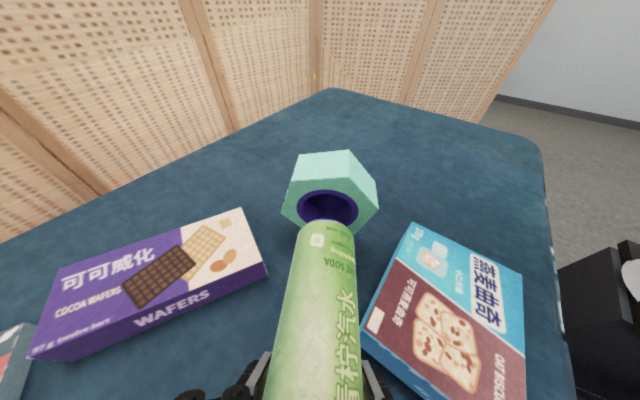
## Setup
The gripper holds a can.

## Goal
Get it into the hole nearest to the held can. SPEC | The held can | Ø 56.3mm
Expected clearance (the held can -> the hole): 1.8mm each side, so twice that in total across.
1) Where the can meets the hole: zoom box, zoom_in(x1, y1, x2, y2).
zoom_in(180, 70, 510, 400)
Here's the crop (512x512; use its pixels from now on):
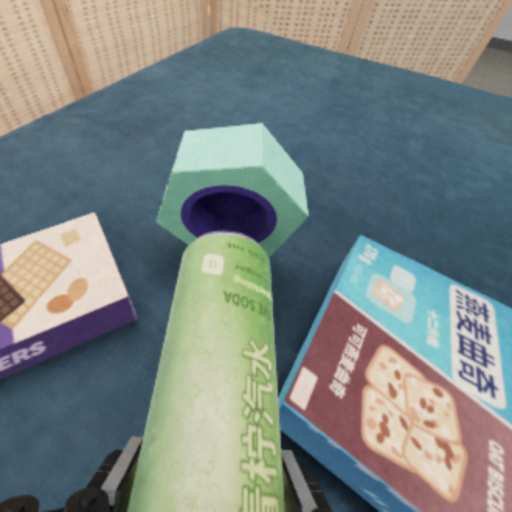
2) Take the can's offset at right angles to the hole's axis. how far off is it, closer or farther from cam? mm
closer, 6.7 mm
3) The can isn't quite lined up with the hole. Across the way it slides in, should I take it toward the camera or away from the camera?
away
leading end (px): (226,255)
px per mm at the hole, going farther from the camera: 0.8
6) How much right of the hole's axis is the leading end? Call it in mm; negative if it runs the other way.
1.2
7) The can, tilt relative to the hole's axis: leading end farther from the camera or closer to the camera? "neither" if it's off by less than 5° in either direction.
farther
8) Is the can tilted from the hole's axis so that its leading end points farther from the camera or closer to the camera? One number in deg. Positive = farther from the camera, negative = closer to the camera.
6
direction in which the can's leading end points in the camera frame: [0.08, -0.65, 0.75]
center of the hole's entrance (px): (228,219)
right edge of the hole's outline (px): (267,223)
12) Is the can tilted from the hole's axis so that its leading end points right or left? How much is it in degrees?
1° left
